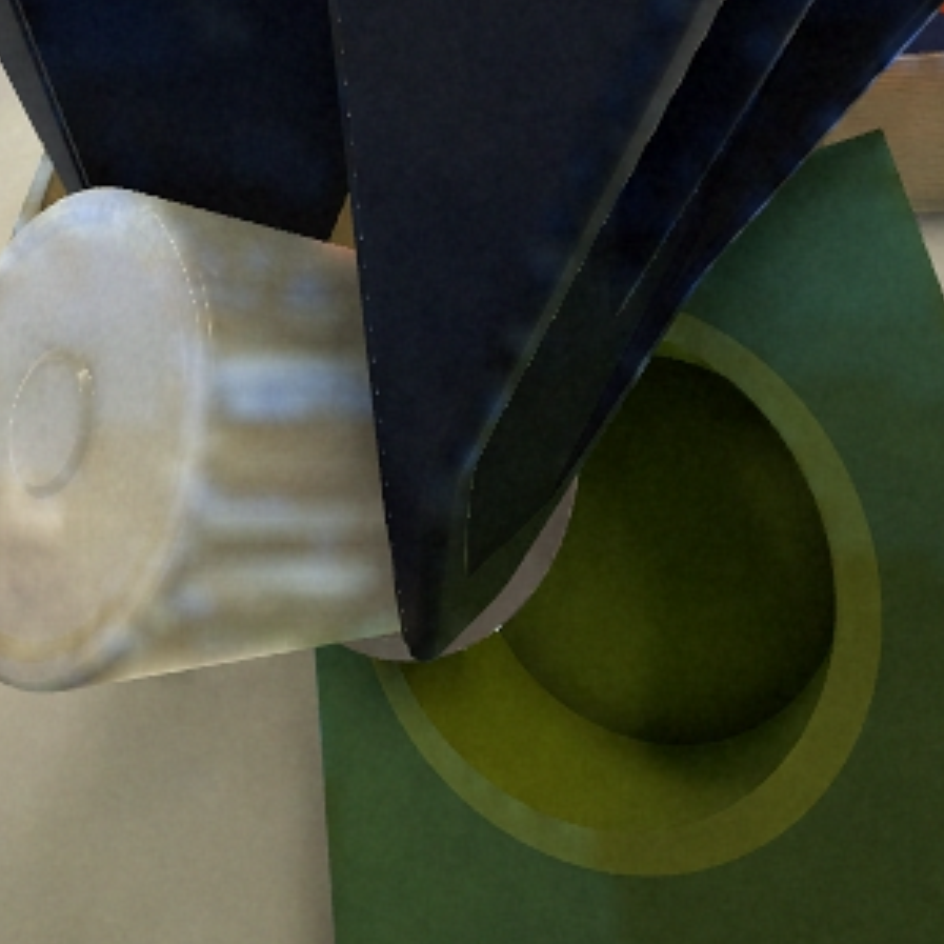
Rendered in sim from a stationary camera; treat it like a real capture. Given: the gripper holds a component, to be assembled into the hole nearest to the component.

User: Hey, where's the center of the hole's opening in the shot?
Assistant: [564, 553]
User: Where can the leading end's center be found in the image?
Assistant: [389, 439]
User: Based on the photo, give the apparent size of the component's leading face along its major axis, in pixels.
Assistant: 415 px
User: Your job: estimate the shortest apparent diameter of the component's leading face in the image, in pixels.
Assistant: 331 px
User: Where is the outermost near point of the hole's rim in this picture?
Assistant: [834, 555]
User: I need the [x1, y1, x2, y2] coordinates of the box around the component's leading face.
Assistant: [247, 245, 578, 659]
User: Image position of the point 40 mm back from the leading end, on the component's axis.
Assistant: [98, 422]
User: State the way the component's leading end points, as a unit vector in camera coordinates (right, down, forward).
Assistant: [0.54, 0.19, 0.82]
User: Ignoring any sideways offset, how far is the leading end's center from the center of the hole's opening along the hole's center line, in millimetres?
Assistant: 2.6 mm
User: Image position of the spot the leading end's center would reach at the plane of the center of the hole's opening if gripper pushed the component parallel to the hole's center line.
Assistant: [400, 440]
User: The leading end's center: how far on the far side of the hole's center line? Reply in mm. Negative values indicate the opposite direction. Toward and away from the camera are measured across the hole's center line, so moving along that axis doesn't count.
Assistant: 21.1
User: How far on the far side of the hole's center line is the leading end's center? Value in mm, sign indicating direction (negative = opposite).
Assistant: 21.1
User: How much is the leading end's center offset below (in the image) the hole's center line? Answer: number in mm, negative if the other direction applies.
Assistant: -13.8
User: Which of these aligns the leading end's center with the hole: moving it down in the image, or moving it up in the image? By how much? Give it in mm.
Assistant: down, 13.8 mm
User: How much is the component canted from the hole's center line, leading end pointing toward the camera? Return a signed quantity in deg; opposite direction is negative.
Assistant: 1
